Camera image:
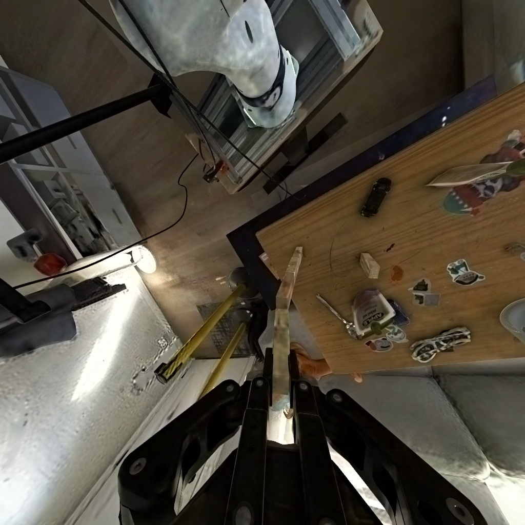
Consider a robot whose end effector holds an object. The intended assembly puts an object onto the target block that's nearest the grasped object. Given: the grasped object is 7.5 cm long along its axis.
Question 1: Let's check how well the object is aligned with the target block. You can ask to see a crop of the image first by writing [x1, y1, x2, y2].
[200, 280, 320, 400]
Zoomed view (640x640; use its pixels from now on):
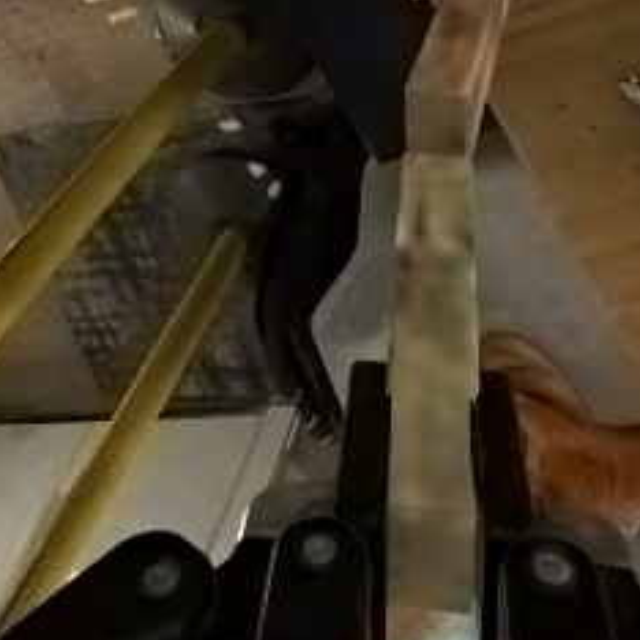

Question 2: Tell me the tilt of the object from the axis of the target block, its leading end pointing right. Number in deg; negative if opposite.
-11

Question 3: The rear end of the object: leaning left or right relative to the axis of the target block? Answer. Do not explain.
right

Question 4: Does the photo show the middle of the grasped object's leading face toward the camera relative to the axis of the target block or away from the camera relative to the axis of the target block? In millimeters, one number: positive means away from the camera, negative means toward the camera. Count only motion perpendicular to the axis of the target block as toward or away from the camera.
1.6

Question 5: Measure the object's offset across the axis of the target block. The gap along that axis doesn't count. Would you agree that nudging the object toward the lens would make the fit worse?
No

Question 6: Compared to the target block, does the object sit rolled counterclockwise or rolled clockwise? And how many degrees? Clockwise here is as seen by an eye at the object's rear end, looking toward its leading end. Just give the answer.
clockwise, 3°

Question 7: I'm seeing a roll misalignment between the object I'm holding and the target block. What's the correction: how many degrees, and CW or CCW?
3° CCW
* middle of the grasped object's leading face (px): (433, 198)
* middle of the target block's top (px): (435, 136)
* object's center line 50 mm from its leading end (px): (431, 403)
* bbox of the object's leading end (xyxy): [398, 151, 471, 243]
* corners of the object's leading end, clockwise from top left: (402, 151), (471, 156), (464, 243), (398, 237)
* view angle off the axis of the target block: 37°
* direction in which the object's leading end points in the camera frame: [0.11, -0.41, 0.91]
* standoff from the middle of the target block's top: 19.1 mm
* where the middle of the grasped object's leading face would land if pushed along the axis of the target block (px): (448, 146)
